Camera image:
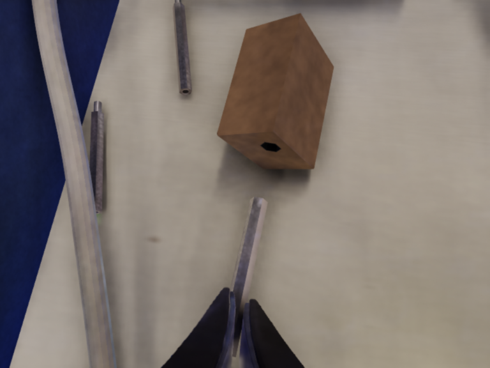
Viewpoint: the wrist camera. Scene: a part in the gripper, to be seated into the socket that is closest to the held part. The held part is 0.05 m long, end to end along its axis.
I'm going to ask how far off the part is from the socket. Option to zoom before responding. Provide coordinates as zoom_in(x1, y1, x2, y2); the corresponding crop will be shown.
zoom_in(170, 80, 360, 270)
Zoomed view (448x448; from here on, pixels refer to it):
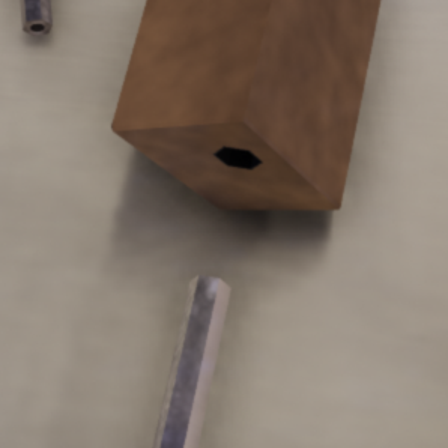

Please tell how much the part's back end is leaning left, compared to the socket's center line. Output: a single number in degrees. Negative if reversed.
-1

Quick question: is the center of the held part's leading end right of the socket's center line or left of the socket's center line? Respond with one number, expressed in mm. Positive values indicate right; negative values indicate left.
0.3

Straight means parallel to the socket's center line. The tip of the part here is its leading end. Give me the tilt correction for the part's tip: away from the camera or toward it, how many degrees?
Toward the camera, 8°

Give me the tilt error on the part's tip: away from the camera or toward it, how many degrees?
Away from the camera, 8°

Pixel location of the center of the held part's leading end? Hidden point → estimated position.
[210, 284]

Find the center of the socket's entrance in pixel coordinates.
[237, 158]

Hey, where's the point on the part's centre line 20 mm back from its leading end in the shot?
[178, 433]

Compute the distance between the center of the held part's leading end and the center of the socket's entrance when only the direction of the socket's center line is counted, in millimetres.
18.1 mm

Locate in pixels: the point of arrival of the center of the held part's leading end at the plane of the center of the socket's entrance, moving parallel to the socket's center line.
[239, 160]

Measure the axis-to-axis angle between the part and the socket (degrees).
8°
